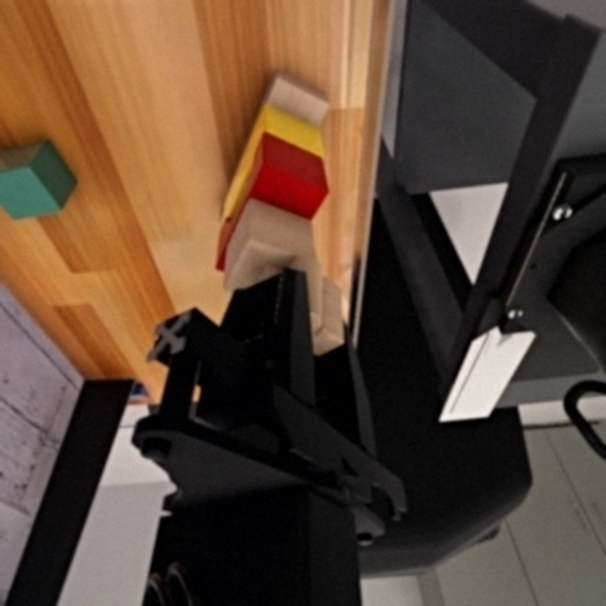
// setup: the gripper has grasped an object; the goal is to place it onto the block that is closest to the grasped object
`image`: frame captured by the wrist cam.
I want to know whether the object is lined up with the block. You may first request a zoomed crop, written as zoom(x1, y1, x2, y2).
zoom(180, 100, 450, 370)
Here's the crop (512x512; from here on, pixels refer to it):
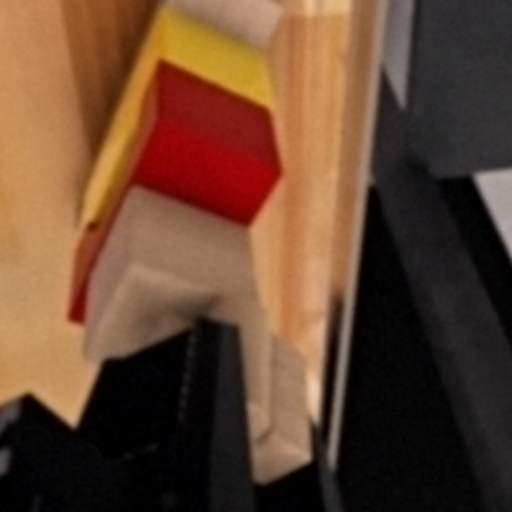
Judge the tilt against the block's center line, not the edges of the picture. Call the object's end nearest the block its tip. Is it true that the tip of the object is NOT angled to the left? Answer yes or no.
yes
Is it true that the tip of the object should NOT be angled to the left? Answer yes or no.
no
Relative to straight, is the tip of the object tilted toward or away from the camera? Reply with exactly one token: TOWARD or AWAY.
TOWARD
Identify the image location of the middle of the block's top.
(170, 338)
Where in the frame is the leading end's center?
(224, 346)
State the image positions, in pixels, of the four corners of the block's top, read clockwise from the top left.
(128, 266), (264, 311), (204, 398), (80, 364)
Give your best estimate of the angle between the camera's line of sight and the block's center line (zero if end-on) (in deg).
44
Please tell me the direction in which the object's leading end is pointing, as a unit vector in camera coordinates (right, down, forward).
[0.04, -0.77, 0.64]
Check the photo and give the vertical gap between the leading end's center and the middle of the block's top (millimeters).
3.2
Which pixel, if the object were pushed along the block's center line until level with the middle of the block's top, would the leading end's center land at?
(223, 336)
